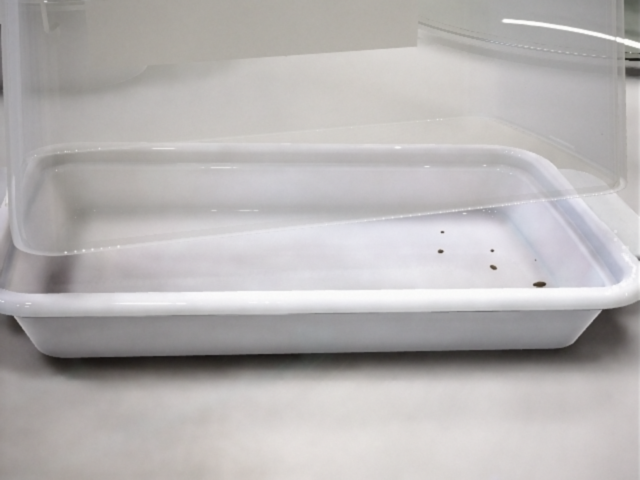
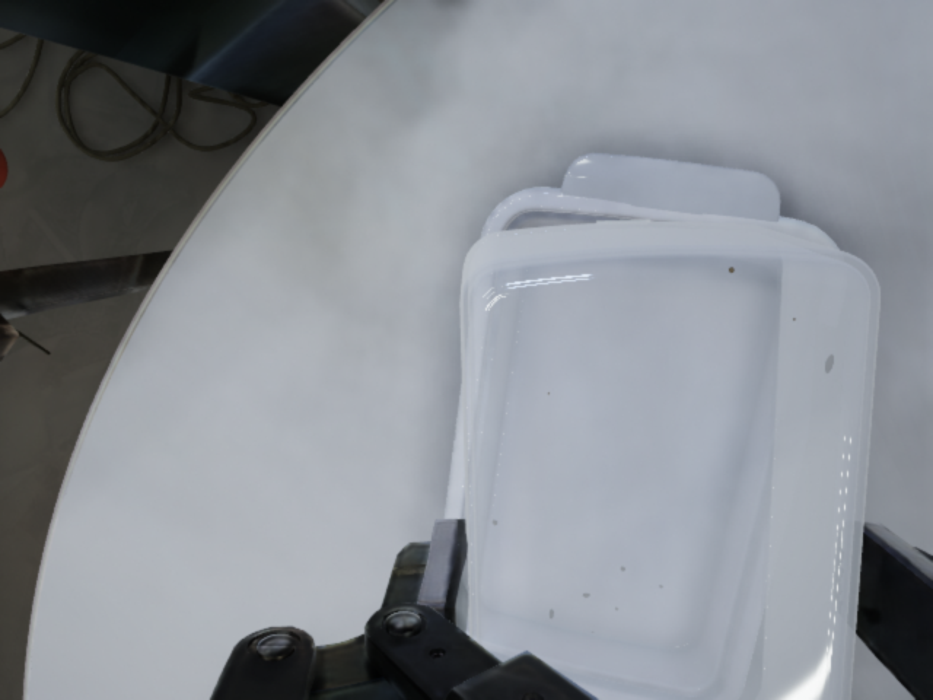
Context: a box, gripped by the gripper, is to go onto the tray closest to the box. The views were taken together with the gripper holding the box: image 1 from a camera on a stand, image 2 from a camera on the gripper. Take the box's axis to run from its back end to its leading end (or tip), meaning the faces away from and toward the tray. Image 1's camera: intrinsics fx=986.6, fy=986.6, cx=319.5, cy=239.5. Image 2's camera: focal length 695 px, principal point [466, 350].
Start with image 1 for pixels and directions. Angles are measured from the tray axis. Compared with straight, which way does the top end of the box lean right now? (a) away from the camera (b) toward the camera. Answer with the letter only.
a
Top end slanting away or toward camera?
away
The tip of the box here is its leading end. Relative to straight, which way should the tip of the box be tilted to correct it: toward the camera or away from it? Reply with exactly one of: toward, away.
away
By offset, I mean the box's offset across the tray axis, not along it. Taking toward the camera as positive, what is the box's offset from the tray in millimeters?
-0.7 mm
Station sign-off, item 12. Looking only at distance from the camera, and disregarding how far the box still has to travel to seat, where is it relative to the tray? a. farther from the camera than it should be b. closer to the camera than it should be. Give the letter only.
a
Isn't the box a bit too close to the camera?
No
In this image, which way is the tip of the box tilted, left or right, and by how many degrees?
Right, 4.0 degrees
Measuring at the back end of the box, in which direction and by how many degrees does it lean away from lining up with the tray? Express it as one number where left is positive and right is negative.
+4.0°
